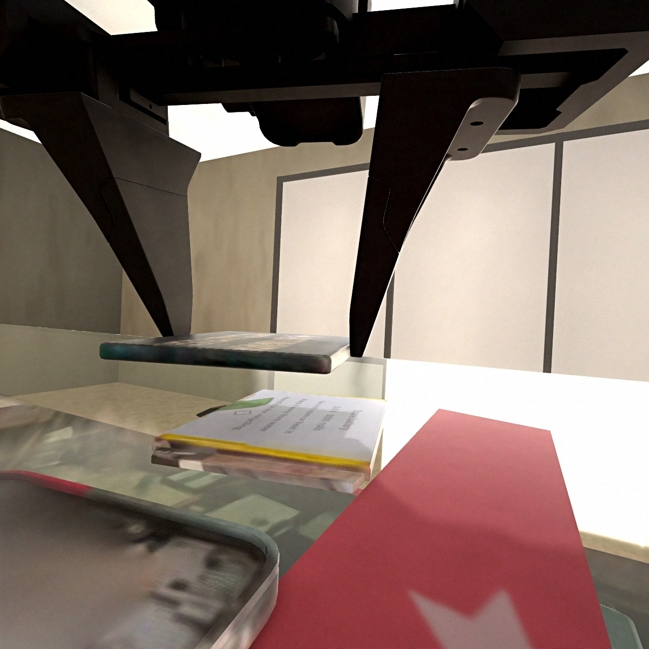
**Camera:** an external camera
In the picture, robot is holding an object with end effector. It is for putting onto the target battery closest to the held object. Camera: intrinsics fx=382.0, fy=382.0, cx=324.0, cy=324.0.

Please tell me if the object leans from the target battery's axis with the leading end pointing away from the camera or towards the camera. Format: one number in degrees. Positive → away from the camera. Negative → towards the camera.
1
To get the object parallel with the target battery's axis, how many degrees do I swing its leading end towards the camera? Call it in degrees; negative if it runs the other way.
1
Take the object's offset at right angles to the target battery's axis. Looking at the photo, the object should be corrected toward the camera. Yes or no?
No
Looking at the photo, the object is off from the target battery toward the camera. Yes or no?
Yes
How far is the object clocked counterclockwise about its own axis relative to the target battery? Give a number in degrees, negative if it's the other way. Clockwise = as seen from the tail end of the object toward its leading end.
1
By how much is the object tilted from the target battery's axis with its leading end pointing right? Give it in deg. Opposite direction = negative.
1
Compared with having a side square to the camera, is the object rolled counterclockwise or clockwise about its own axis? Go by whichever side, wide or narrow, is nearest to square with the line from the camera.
clockwise
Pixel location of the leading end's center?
[261, 352]
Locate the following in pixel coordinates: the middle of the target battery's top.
[299, 414]
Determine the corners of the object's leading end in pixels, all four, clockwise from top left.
[95, 359], [227, 340], [362, 347], [330, 375]
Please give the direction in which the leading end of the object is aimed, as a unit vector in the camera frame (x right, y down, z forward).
[-0.04, 1.00, 0.03]
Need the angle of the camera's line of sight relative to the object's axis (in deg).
84°
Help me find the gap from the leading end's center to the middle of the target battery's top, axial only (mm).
22.8 mm
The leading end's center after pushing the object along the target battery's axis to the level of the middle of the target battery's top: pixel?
[258, 420]
